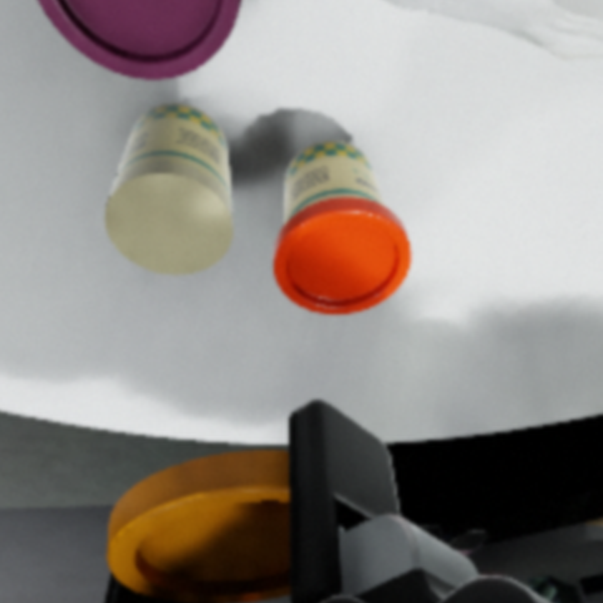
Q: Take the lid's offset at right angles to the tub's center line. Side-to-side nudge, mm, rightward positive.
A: -22.9 mm
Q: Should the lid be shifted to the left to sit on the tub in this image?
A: Yes
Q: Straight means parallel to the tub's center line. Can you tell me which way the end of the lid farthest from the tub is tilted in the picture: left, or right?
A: Right
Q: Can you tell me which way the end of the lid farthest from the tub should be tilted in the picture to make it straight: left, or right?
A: Left
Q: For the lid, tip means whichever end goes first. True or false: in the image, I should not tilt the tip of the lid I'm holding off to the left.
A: True
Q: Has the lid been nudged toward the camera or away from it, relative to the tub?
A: Toward it
